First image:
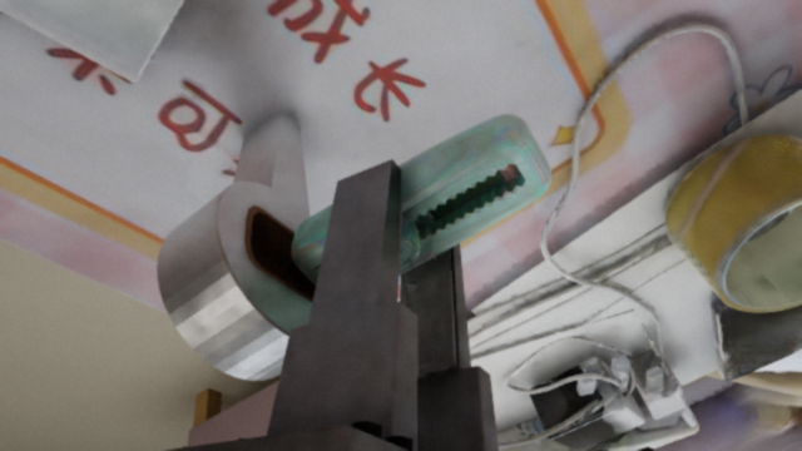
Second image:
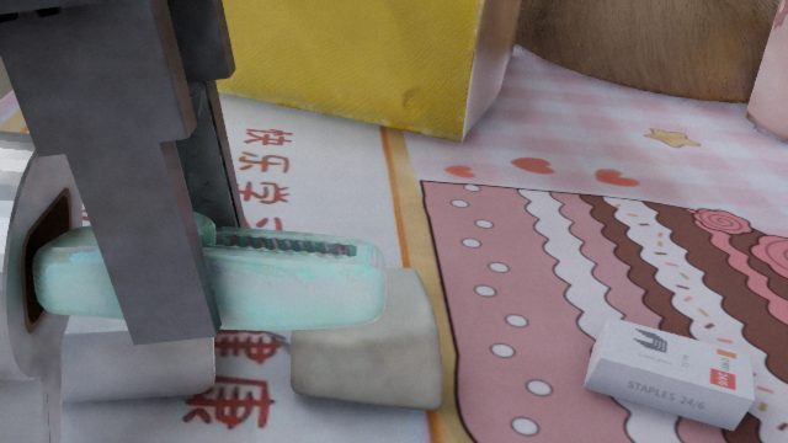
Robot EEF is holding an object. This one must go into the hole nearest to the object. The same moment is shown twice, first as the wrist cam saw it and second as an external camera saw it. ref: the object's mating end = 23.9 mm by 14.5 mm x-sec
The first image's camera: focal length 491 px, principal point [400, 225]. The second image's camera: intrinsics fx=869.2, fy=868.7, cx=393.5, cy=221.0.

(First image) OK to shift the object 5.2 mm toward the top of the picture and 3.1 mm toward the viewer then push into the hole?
No. Tilt the object's rear end 4° toward the top of the picture, pivoting on its leading end. Roll it 8° anticlockwise, as seen from its rear end. Then make that move, and guide it straight in.
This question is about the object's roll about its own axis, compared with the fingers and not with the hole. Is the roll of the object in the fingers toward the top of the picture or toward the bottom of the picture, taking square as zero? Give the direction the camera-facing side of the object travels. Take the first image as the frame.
Up
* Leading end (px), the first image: [309, 269]
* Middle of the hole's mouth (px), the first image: [292, 258]
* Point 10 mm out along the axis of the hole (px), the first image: [319, 240]
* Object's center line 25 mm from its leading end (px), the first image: [383, 229]
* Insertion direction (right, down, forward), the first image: [-0.80, 0.52, 0.30]
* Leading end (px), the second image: [44, 266]
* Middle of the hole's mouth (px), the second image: [49, 257]
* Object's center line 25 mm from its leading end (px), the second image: [167, 272]
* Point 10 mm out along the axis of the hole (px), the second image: [97, 261]
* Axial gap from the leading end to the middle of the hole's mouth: 0.9 mm
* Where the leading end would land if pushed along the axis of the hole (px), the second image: [40, 266]
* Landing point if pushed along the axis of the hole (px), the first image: [307, 270]
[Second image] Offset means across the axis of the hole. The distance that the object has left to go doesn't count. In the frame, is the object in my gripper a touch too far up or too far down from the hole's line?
down
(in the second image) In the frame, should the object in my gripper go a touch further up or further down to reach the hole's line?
up
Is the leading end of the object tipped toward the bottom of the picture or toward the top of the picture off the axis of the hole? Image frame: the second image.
Down
